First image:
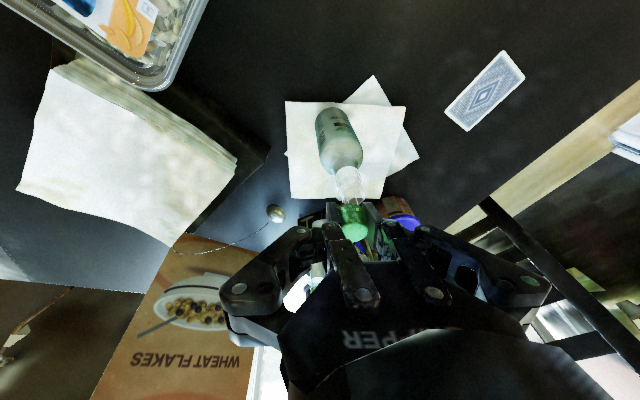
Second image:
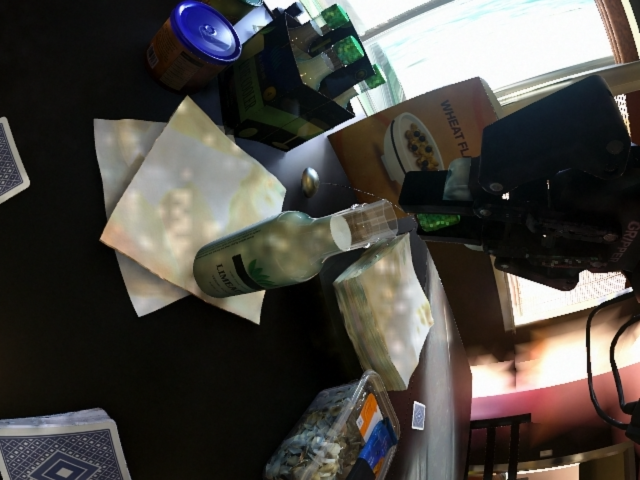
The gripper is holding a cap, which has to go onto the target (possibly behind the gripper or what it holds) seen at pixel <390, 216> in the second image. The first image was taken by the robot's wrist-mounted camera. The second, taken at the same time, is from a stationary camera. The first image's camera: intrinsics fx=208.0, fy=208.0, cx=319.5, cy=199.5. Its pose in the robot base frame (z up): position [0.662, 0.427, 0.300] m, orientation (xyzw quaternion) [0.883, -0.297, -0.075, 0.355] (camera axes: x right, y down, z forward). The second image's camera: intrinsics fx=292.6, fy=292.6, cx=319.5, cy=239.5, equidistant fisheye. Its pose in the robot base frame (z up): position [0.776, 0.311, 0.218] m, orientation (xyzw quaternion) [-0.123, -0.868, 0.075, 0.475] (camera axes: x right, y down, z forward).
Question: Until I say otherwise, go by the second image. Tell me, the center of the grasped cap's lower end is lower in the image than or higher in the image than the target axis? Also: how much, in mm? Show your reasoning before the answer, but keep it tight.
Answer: Leading end at (420, 209), target at (390, 216)
Gap along the axis ≈ 15.1 mm
Pushed straight on, it lands at (395, 217)
Its miss has a component of 1.6 px toward the bottom of the picture
Scale that way ≈ 1.82 px/mm
Offset = 1.6 / 1.82 = 0.9 mm
Answer: 0.9 mm lower
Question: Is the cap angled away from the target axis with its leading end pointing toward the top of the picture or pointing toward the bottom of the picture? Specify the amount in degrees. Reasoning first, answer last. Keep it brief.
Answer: Leading end at (420, 209)
10 mm back along its center line: (437, 204)
If it were straight, that would be at (437, 204)
The difference has a component of 0.4 px toward the bottom of the picture
At about 1.87 px/mm, that's 0.4 / 1.87 = 0.2 mm
Its rear end leans asin(0.2 / 10) = 1° that way, so its leading end points toward the top of the picture
Answer: 1° up
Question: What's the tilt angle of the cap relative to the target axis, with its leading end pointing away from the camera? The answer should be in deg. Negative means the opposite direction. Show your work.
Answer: If it were straight, the cap would be seen about 78° from end-on
It's seen about 78° from end-on
Its rear end leans 78 - 78 = 0°
Answer: 0
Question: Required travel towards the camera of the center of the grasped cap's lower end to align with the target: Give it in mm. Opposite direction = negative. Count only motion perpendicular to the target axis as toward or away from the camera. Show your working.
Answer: The second image: leading end at (420, 209), target at (390, 216)
The first image: leading end at (348, 214), target at (354, 197)
Let g be the gap along the axis, d the offset away from the second image's camera, and s the offset downward in the second image
s ≈ 0.9 mm
In the second image it looks 17.0 mm out along the axis: 0.95 g + 0.31 d = 17.0
In the first image it looks -8.3 mm across the axis (right is positive): -0.95 d - 0.31 s = -8.3
Solving: g = 15.1 mm, d = 8.4 mm
Answer: 8.4
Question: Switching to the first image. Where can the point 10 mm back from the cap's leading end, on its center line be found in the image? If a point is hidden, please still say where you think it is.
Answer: (350, 223)
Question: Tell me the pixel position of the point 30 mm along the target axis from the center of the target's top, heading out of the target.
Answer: (362, 224)
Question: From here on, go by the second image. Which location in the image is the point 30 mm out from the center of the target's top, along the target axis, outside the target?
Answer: (443, 200)
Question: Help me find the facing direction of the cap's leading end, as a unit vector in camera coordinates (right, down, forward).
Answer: [-0.81, 0.23, 0.54]
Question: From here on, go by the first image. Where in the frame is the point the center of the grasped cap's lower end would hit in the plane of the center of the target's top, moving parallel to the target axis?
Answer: (345, 201)
